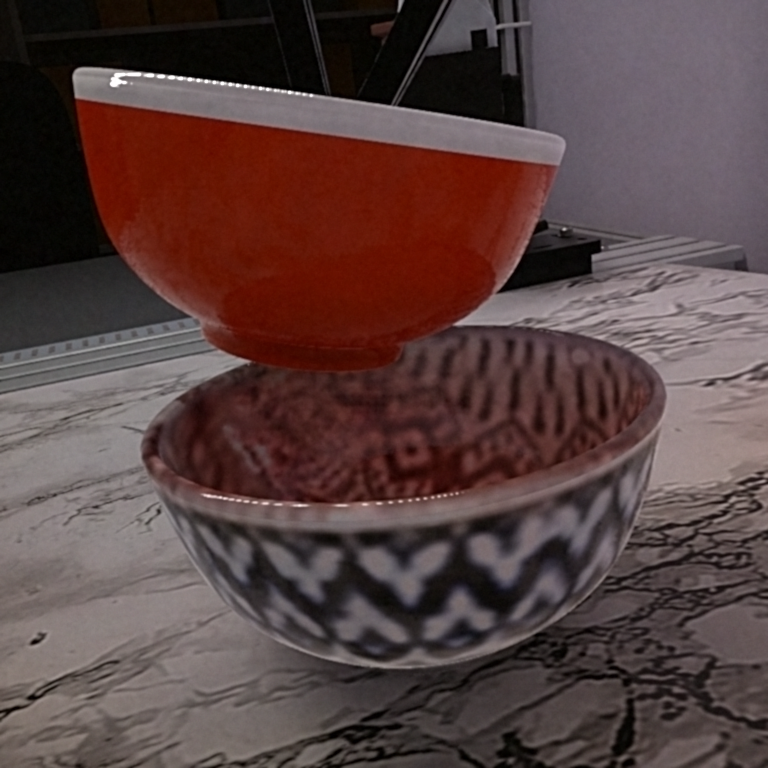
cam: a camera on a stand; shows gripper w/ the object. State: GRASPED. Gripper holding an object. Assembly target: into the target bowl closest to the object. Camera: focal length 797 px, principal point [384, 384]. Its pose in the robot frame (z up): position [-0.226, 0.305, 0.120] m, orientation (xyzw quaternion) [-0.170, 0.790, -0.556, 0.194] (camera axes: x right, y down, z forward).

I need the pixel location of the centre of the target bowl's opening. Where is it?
[398, 390]
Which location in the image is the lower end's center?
[302, 342]
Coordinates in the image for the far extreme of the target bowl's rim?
[379, 333]
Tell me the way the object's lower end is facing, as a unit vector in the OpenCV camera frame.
[-0.13, 0.95, 0.29]
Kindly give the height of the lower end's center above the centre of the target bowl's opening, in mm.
7 mm
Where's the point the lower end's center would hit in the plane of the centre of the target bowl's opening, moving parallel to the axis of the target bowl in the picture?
[306, 367]
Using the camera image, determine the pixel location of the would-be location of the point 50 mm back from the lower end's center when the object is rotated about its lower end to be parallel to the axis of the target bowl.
[272, 150]
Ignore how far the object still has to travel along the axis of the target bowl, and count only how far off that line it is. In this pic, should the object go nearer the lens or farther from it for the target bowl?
Nearer
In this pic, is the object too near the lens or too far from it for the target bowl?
Too far
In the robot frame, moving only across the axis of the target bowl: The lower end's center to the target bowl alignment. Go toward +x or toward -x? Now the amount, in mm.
-x, 35 mm
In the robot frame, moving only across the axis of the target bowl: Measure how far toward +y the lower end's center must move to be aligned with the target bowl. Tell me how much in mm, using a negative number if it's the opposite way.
13
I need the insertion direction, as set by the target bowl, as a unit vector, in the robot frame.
[0.00, 0.00, -1.00]
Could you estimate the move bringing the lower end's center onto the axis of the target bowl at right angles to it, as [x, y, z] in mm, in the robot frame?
[-35.3, 12.9, 0.0]
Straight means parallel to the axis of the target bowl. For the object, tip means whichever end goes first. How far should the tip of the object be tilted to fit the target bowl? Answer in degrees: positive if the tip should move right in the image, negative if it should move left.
+14.4°
